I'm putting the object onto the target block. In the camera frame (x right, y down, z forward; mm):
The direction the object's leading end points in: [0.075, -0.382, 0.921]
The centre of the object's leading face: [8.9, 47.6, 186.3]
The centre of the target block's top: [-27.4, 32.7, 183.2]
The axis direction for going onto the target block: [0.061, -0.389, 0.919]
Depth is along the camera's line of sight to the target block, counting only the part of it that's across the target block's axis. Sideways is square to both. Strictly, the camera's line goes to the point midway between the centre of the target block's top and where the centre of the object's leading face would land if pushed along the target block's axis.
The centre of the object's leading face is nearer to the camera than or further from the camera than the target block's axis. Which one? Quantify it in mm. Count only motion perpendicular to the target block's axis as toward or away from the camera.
Further, 8.6 mm

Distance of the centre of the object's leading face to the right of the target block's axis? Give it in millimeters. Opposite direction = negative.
38.3

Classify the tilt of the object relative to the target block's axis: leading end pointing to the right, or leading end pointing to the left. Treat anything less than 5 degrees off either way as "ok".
ok

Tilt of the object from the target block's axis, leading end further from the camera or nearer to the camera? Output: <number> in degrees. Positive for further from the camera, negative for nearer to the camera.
0
